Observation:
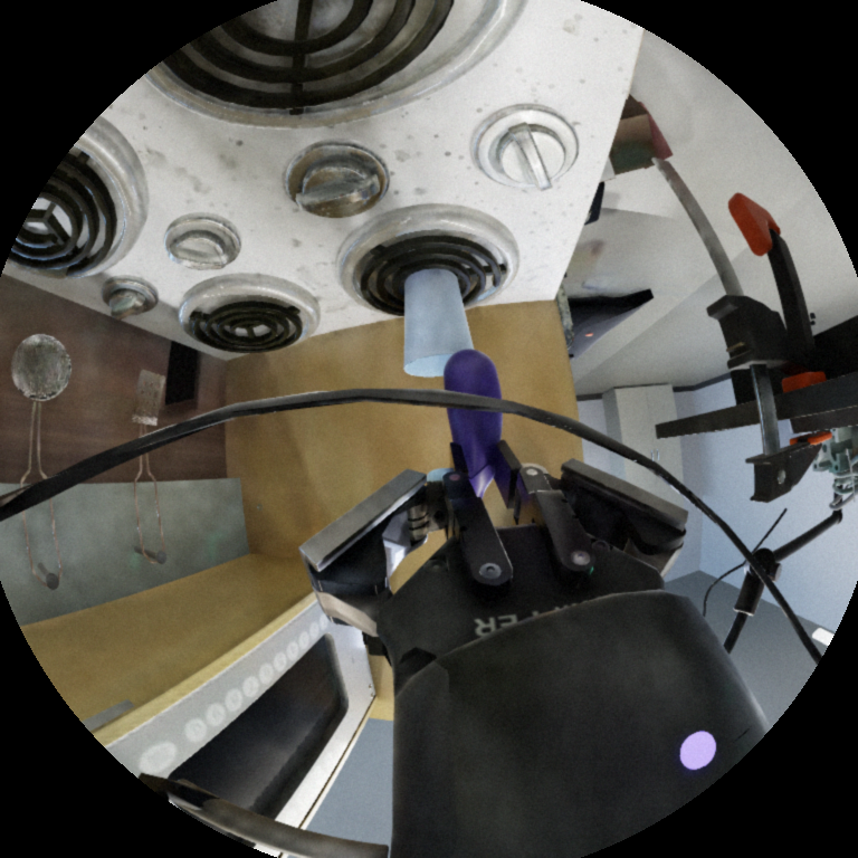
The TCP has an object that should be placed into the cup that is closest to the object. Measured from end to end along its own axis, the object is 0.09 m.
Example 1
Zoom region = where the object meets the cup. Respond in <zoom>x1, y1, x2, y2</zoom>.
<zoom>310, 200, 650, 540</zoom>
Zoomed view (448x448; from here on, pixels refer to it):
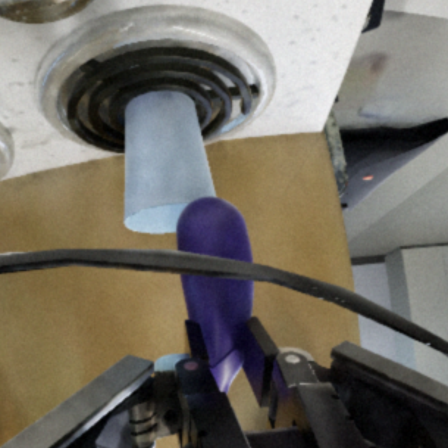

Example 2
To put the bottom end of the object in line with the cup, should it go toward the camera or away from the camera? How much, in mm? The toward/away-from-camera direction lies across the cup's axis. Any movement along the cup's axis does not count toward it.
Unclear from this view: probably between 22 mm away and 33 mm away. A closer look or another angle would help.

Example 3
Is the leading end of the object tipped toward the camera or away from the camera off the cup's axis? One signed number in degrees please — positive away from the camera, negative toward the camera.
-5

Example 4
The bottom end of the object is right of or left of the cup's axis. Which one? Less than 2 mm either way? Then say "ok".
right

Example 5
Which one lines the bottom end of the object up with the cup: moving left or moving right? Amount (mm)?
left, 17 mm

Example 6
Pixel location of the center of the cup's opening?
[172, 219]

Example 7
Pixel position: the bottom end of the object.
[206, 197]

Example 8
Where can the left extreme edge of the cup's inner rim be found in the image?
[126, 225]

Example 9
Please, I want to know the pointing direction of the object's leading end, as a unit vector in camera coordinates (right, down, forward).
[-0.10, -0.99, 0.02]

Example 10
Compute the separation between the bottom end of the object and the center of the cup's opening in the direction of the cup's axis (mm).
1 mm

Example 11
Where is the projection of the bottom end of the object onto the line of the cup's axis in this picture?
[172, 221]

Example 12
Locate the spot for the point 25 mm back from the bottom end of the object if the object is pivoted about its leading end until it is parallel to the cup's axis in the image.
[213, 253]

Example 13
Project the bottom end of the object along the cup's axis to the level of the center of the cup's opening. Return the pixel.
[206, 195]

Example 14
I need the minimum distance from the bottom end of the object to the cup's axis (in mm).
35 mm
